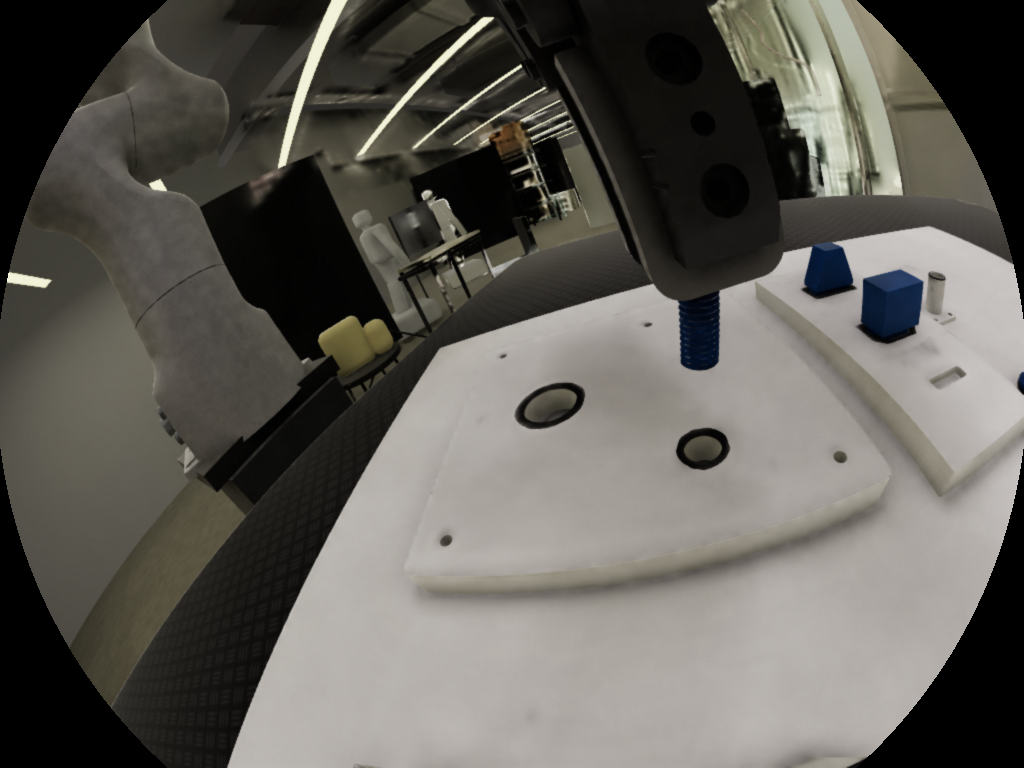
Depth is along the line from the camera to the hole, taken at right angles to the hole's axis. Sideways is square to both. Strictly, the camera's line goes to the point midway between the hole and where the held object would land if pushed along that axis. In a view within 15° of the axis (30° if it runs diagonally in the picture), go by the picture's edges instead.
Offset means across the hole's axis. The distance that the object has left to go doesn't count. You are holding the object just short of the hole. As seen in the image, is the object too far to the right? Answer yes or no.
Yes

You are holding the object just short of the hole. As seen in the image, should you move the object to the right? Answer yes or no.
No

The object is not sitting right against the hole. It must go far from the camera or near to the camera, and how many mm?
Near to the camera, by 3.5 mm.

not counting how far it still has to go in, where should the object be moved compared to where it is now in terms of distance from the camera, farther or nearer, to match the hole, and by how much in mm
nearer, 3.5 mm

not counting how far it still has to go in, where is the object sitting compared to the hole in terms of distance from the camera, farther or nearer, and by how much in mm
farther, 3.5 mm

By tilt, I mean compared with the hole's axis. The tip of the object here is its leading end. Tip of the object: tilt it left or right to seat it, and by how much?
Right by 7°

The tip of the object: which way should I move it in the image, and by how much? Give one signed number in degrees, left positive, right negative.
-7°
